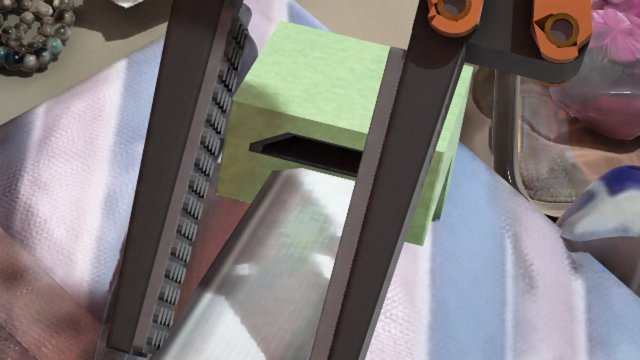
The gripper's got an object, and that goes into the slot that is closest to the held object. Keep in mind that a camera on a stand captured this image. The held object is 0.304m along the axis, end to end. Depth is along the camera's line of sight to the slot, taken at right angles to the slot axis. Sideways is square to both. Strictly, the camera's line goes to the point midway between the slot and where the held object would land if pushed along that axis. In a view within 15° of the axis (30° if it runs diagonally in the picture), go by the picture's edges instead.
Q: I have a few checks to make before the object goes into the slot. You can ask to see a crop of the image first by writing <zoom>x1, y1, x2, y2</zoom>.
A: <zoom>200, 20, 540, 360</zoom>
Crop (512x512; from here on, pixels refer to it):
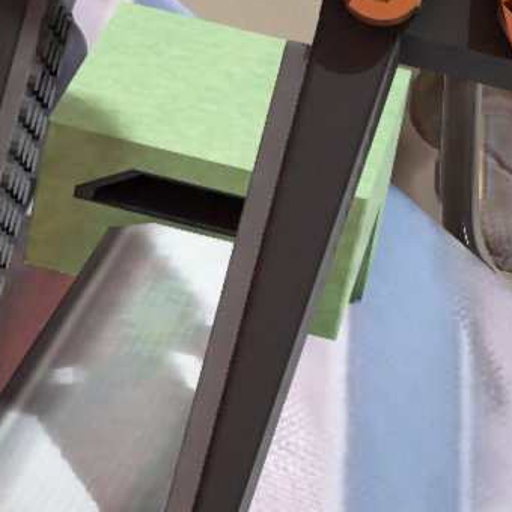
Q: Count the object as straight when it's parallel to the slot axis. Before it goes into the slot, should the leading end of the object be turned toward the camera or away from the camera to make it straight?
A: toward
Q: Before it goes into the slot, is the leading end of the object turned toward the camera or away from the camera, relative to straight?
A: away
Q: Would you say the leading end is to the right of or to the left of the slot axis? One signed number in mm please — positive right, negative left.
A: +3.8
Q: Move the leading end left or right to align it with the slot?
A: Left
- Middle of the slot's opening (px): (198, 206)
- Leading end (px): (208, 246)
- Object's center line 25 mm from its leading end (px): (181, 295)
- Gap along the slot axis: 13.7 mm
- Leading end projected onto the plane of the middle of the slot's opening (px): (223, 212)
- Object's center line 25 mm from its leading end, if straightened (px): (178, 312)
